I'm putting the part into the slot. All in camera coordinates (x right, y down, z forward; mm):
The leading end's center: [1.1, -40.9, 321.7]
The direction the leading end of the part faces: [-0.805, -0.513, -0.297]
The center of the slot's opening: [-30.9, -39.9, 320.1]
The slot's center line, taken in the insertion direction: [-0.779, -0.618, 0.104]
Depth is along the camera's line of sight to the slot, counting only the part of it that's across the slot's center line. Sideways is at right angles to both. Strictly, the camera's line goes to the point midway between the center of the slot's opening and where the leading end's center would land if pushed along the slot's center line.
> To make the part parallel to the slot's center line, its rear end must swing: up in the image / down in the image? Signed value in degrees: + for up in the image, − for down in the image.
-4
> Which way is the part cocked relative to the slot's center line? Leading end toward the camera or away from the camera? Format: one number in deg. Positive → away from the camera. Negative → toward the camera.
-24
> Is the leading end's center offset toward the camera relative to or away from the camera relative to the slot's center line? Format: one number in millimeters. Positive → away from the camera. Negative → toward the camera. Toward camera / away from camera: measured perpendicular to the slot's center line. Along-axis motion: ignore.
5.6
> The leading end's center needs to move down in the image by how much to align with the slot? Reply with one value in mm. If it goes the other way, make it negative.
20.3
